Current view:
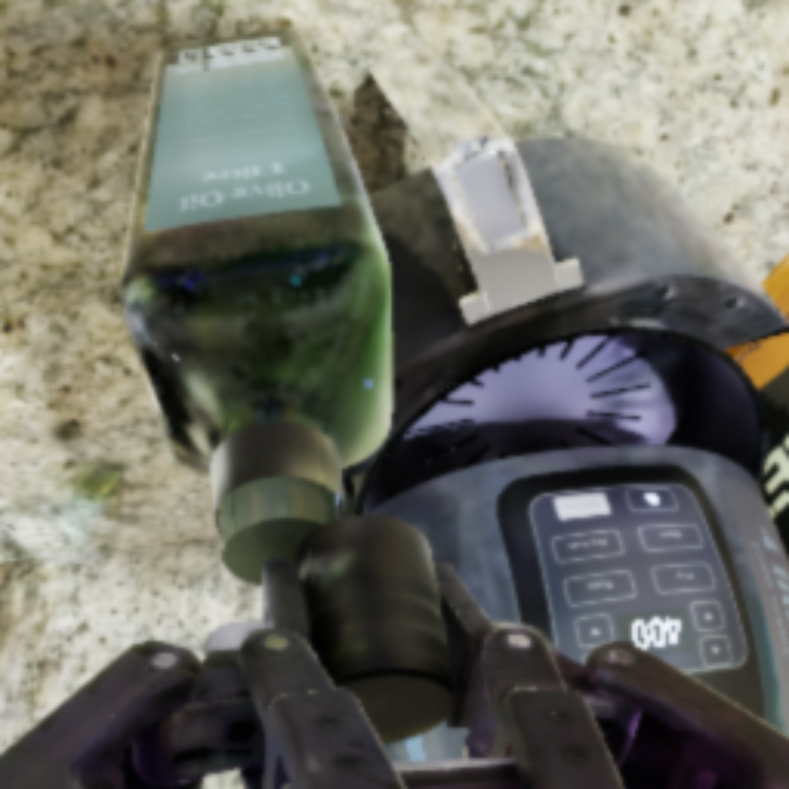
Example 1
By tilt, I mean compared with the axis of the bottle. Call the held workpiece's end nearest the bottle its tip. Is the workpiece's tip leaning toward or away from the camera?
It's leaning away from the camera.
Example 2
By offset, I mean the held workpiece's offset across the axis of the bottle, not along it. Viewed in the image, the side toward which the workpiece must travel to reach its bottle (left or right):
Left
